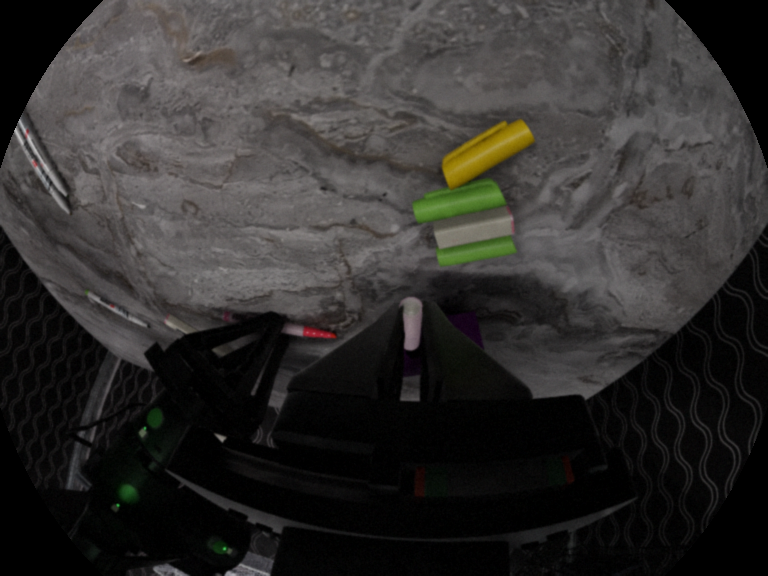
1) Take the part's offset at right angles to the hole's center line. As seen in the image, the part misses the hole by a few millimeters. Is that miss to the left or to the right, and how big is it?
To the left, 2 mm

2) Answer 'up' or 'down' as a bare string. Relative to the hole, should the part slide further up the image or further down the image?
down

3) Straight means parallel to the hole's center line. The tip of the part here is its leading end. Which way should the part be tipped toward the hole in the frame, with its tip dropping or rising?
rising

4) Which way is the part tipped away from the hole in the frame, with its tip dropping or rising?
dropping

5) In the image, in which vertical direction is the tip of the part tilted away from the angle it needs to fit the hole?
Down
